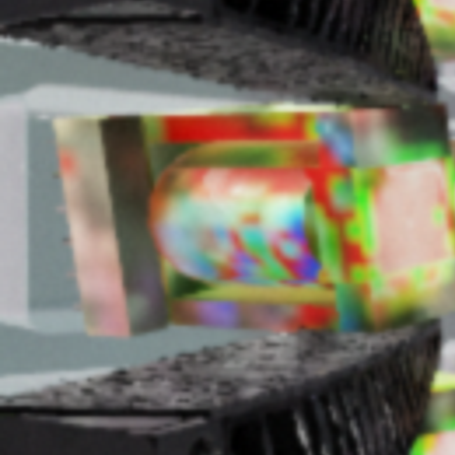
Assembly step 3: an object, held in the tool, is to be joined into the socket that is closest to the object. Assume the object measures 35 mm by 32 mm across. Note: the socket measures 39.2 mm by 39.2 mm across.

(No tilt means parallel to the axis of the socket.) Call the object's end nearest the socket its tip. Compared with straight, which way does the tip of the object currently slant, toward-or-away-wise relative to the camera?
Toward the camera
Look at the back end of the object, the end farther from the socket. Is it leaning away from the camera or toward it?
Away
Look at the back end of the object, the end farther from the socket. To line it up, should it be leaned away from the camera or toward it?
Toward it
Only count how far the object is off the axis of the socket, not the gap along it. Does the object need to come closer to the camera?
No.
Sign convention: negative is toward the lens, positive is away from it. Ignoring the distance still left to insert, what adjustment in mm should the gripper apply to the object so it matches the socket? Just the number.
7.4
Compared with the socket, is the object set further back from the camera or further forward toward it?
Further forward
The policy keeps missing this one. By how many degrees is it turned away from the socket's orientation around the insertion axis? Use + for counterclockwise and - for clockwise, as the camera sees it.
9°
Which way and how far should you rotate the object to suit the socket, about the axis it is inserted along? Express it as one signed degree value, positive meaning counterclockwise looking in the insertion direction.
-9°
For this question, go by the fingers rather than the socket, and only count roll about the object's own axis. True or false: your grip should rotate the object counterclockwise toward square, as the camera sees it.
False
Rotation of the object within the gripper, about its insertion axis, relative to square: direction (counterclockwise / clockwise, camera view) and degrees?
counterclockwise, 8°
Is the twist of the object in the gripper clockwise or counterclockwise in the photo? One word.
counterclockwise
